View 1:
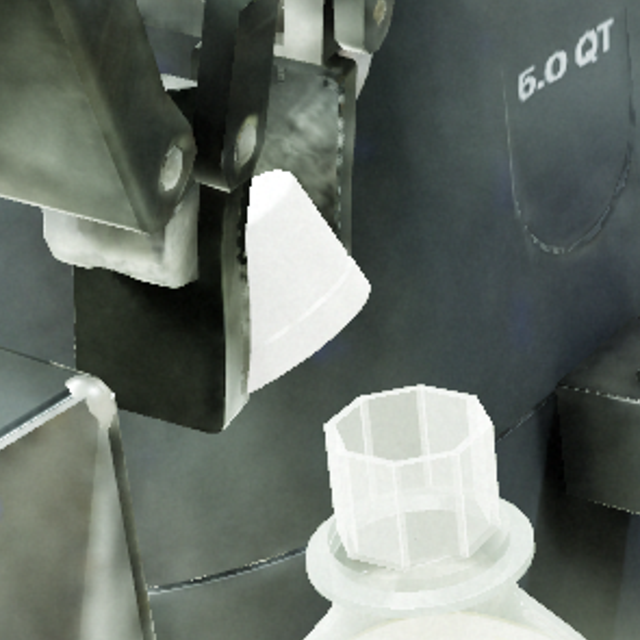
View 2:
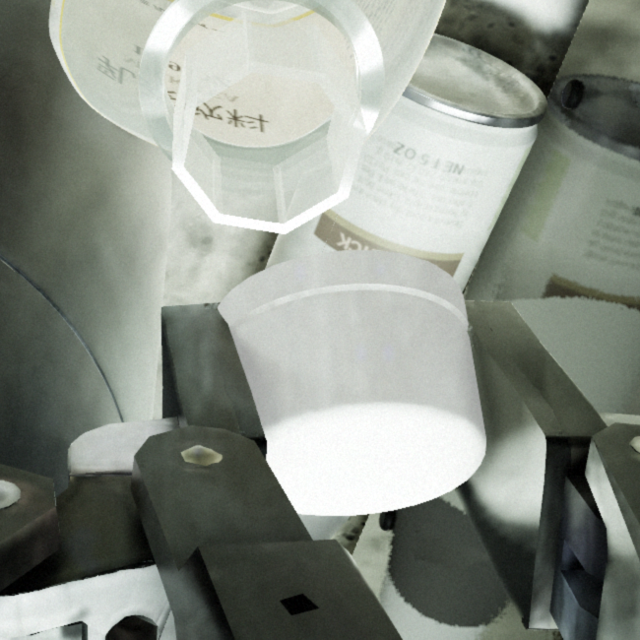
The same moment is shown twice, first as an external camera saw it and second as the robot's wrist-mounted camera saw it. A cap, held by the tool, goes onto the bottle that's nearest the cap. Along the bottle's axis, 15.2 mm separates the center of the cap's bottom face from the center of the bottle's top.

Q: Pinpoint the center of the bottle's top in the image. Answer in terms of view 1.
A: [407, 424]
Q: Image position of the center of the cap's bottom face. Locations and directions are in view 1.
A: [280, 344]
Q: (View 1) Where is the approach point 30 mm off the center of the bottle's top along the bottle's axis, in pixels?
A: [387, 229]
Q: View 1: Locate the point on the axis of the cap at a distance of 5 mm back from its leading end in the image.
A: [260, 314]
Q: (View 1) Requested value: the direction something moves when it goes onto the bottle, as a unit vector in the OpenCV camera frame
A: [0.07, 0.91, 0.41]
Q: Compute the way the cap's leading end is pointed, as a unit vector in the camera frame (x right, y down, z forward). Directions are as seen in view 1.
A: [0.52, 0.81, 0.27]
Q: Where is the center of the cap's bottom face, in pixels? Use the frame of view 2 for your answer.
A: [336, 315]
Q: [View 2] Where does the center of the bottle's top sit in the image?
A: [267, 150]
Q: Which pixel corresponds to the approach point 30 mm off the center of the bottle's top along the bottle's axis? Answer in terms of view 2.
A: [281, 276]
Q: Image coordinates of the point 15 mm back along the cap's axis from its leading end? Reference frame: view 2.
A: [352, 431]
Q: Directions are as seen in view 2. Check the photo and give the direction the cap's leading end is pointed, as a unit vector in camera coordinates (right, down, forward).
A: [-0.02, -0.84, 0.54]
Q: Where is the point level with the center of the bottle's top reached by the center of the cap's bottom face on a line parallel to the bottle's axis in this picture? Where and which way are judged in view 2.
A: [326, 251]
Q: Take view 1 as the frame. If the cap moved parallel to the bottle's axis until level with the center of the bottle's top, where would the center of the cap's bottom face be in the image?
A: [293, 441]
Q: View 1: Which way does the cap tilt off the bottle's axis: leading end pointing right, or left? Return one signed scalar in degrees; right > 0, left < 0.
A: +26.3
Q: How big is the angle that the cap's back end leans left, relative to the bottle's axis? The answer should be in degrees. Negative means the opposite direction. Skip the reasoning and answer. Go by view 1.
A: +26.3
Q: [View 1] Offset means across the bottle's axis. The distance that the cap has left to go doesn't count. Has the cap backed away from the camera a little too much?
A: No
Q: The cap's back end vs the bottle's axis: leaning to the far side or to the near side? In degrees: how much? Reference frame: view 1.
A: far side, 9.4°
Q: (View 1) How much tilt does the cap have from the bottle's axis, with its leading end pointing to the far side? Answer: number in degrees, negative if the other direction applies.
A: -9.4
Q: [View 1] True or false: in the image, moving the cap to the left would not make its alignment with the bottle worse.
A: False
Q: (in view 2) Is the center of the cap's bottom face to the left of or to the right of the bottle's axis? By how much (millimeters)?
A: right, 5 mm
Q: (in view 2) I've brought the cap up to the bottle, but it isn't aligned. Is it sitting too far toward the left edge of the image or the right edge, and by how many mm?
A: The right edge, 5 mm
